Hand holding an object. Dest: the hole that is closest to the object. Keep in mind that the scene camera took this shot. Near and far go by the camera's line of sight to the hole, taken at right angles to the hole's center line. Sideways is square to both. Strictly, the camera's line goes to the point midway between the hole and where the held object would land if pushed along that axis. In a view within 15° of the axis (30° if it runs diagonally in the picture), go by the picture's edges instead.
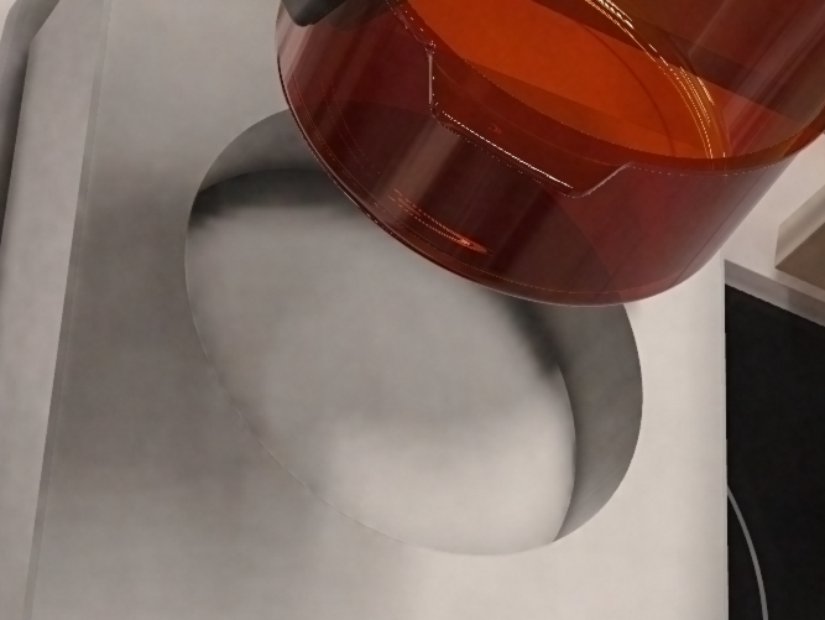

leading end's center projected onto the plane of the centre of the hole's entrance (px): x=441, y=182
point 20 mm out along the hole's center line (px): x=482, y=257
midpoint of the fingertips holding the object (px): x=314, y=12
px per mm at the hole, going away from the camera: 4.6
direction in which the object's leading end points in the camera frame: [-0.38, 0.60, 0.71]
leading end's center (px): x=502, y=116
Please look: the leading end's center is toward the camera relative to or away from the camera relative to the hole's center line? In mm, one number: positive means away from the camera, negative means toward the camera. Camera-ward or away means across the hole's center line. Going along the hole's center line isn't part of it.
25.8
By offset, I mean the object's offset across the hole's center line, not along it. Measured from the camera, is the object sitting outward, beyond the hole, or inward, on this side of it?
Outward
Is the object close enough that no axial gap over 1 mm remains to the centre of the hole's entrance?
no
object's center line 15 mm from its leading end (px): x=541, y=54
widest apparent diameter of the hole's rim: 520 px
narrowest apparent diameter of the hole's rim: 378 px
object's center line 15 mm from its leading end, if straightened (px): x=550, y=65
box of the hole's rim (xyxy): [185, 102, 642, 555]
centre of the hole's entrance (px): x=420, y=320
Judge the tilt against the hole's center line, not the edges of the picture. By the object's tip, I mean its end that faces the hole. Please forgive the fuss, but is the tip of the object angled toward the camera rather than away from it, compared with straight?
Yes
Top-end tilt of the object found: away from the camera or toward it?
The top end is tilted 2° away from the camera.
